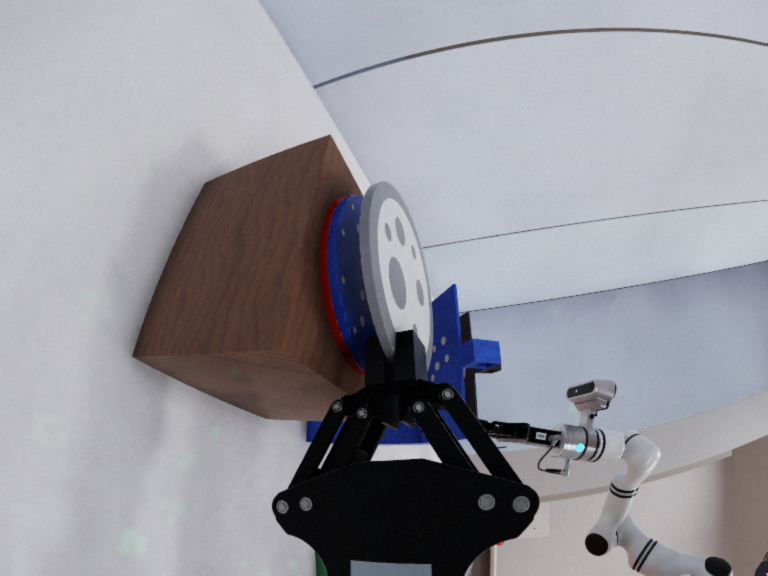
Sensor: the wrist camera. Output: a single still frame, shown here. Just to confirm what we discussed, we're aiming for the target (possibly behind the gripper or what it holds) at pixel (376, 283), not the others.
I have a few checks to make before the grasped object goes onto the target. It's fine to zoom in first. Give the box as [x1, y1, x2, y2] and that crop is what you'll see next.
[210, 160, 620, 570]
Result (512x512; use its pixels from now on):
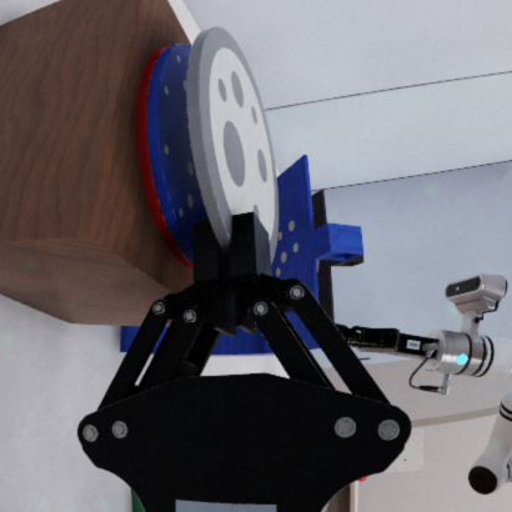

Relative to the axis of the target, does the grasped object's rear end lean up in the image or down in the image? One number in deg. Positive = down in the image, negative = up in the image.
-1

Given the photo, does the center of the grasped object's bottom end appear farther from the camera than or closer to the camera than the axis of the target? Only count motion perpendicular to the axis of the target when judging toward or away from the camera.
closer

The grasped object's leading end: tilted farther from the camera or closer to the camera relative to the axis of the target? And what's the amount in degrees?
1 degree farther

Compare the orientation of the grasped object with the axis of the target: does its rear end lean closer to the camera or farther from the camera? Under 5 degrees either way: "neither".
neither

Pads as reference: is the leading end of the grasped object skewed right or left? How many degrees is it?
Unclear from this view: somewhere between 104 degrees left and 75 degrees left. A closer look or another angle would help.
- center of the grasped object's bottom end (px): (237, 150)
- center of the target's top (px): (208, 154)
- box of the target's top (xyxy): [157, 44, 240, 269]
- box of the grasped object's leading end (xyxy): [186, 29, 270, 275]
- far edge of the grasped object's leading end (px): (264, 146)
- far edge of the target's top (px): (236, 150)
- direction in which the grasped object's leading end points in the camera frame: [-0.93, 0.17, 0.32]

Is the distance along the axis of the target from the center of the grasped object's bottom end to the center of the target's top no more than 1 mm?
no
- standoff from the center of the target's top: 15 mm
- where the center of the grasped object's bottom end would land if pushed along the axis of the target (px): (199, 157)
